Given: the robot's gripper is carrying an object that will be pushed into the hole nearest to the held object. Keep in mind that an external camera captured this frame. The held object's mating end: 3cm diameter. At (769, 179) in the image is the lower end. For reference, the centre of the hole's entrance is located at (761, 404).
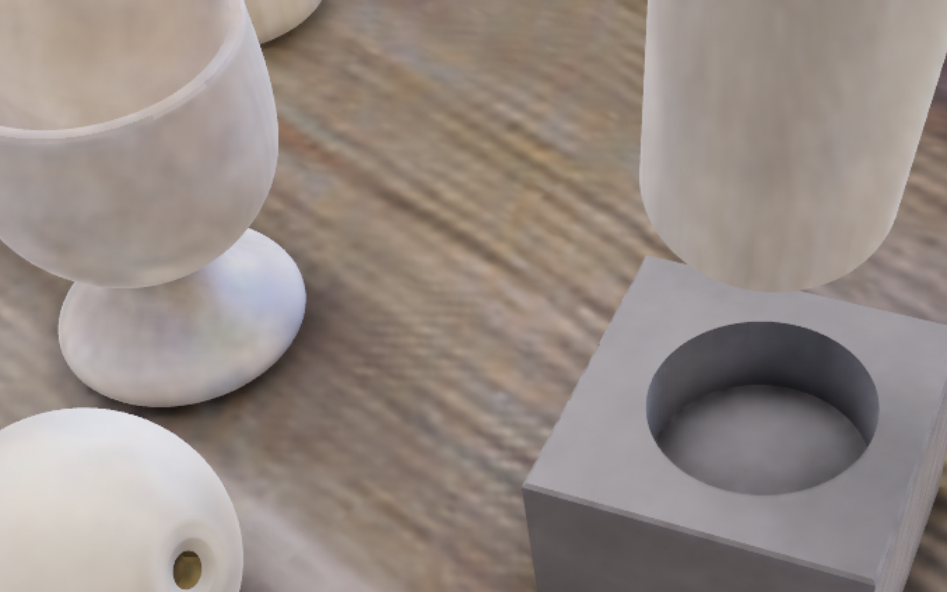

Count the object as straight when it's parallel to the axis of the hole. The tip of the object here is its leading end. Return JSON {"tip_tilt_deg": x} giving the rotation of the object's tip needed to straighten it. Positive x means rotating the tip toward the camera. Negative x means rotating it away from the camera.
{"tip_tilt_deg": 15}

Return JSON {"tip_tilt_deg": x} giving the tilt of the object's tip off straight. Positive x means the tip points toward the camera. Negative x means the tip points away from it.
{"tip_tilt_deg": -15}

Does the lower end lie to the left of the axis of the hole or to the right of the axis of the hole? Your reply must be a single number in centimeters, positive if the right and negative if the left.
-0.01

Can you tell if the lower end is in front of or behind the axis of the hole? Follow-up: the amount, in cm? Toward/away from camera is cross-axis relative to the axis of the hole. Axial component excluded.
behind, 0.03 cm

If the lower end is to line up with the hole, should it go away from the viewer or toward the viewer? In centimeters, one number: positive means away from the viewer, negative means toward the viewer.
-0.03

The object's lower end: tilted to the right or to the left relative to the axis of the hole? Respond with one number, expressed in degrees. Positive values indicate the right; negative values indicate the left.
-5

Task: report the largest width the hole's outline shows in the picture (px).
233 px

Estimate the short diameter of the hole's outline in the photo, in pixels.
173 px

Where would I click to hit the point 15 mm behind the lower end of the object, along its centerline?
(784, 96)

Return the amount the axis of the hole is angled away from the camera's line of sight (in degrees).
42°

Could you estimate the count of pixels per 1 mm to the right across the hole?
7.5

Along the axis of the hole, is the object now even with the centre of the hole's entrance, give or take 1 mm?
no

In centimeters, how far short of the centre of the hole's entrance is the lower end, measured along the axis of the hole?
3.83 cm

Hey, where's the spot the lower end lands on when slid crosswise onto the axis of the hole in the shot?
(770, 181)

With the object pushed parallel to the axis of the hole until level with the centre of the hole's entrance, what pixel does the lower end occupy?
(761, 402)

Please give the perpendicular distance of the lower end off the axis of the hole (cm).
0.03 cm
